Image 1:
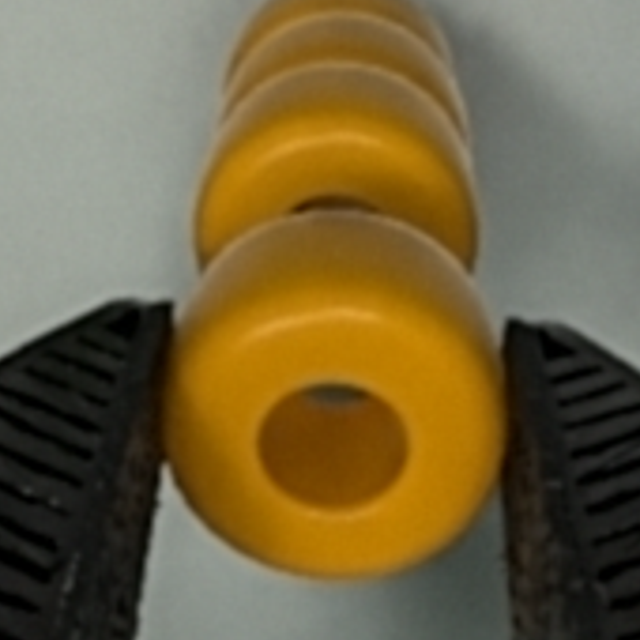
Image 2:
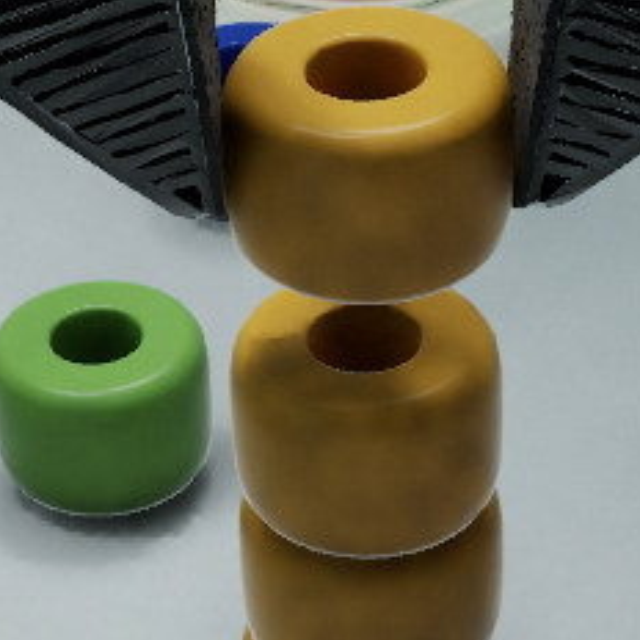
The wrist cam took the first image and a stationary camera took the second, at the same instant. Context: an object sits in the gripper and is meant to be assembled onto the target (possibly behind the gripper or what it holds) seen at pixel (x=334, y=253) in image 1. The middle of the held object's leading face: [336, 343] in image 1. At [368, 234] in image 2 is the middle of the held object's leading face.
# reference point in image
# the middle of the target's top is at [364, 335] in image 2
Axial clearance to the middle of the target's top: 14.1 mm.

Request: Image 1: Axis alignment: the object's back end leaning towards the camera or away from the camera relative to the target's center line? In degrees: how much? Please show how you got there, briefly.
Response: Leading end at [336, 343]
10 mm back along its center line: [335, 396]
If it were straight, that would be at [334, 397]
The difference has a component of 0.8 px towards the camera
At about 10.48 px/mm, that's 0.8 / 10.48 = 0.1 mm
Its back end leans asin(0.1 / 10) = 1° that way, so its leading end points away from the camera
Answer: towards, 1°

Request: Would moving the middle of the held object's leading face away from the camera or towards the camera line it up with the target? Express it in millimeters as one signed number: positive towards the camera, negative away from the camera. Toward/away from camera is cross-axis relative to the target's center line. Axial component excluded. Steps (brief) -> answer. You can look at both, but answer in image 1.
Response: Image 1: leading end at [336, 343], target at [334, 253]
Image 2: leading end at [368, 234], target at [364, 335]
Let g be the gap along the axis, d the offset away from image 1's camera, and s the offset to the right in image 1
s ≈ 0.7 mm
In image 1 it looks 8.0 mm out along the axis: 0.4 g + 0.91 d = 8.0
In image 2 it looks 9.9 mm out along the axis: 0.81 g - 0.59 d + 0.01 s = 9.9
Solving: g = 14.1 mm, d = 2.6 mm
Answer: 2.6
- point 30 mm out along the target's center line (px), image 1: [325, 404]
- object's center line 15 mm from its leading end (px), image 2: [366, 104]
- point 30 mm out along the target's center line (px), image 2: [357, 84]
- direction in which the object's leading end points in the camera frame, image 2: [0.08, 0.83, 0.55]
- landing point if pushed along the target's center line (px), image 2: [371, 350]
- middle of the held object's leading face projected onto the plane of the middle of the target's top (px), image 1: [340, 277]

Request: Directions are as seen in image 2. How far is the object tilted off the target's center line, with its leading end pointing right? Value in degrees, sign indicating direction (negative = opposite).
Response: 0
